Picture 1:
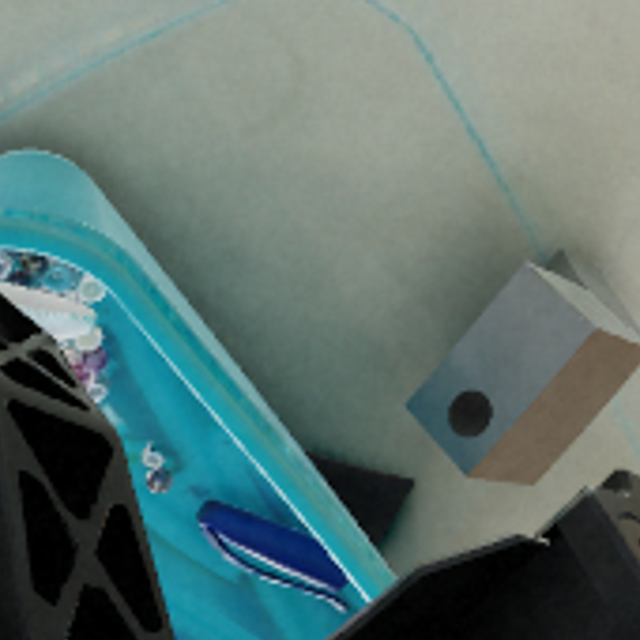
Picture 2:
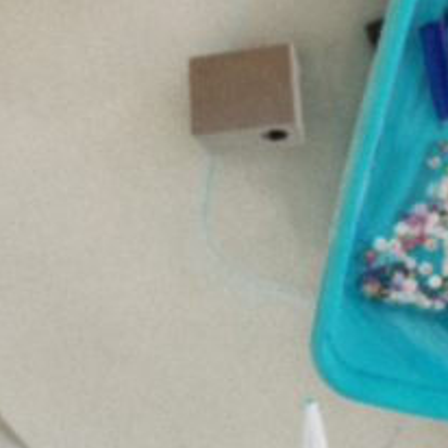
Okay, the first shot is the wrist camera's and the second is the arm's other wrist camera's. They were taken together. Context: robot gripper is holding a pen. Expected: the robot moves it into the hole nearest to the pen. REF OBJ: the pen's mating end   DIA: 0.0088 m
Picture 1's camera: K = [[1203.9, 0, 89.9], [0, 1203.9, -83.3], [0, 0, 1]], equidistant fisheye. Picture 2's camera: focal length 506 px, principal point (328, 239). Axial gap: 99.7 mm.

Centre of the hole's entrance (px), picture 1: (470, 414)
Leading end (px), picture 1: (89, 320)
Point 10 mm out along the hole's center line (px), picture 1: (446, 408)
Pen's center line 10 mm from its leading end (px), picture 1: (43, 317)
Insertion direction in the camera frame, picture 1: [0.71, 0.42, 0.57]
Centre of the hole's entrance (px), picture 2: (275, 135)
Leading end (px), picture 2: (310, 400)
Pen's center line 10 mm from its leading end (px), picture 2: (313, 429)
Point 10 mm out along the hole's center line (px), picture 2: (276, 159)
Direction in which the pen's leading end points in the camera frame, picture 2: [-0.10, -0.91, 0.40]
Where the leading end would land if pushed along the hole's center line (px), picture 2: (290, 140)
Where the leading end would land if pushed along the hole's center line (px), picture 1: (434, 408)
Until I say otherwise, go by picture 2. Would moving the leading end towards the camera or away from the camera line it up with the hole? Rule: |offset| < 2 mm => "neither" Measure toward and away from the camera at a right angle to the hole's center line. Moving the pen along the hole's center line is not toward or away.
Towards
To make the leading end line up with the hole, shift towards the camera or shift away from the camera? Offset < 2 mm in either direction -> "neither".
Towards
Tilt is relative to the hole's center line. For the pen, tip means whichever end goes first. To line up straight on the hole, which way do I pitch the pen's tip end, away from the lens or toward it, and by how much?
Toward the lens, 12°
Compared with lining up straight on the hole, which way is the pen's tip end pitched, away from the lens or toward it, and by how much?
Away from the lens, 12°
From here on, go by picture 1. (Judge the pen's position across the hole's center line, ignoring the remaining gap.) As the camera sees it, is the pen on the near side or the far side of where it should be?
the far side
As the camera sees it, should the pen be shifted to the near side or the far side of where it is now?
the near side
